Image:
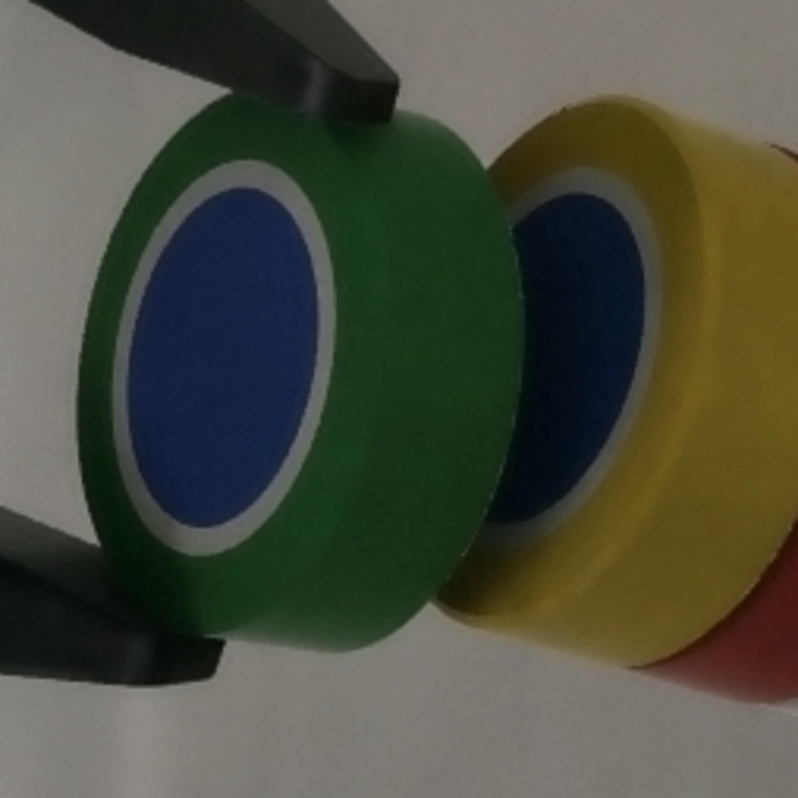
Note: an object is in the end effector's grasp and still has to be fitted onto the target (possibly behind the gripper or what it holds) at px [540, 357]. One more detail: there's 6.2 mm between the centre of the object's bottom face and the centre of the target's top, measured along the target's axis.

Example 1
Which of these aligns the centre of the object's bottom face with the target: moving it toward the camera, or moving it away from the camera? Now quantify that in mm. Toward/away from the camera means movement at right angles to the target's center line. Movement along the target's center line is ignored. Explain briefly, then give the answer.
Leading end at (368, 382), target at (540, 357)
Gap along the axis ≈ 6.2 mm
Pushed straight on, it lands at (436, 404)
Its miss has a component of 84.3 px away from the camera
Scale that way ≈ 7.29 px/mm
Offset = 84.3 / 7.29 = 11.6 mm
Answer: toward, 11.6 mm
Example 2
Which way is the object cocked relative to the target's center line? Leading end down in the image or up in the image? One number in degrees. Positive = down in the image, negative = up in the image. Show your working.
Leading end at (368, 382)
10 mm back along its center line: (255, 363)
If it were straight, that would be at (256, 346)
The difference has a component of 15.9 px down in the image
At about 13.74 px/mm, that's 15.9 / 13.74 = 1.2 mm
Its back end leans asin(1.2 / 10) = 7° that way, so its leading end points up in the image
Answer: -7
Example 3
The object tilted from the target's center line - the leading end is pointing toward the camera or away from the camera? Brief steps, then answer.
If it were straight, the object would be seen about 59° from end-on
It's seen about 56° from end-on
Its back end leans 59 - 56 = 3° toward the camera, so its leading end points away from the camera
Answer: away
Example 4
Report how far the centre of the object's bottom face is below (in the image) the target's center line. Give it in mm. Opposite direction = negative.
5.6
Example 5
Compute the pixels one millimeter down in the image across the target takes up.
13.7
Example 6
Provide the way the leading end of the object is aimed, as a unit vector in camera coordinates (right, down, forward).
[0.79, 0.13, 0.60]
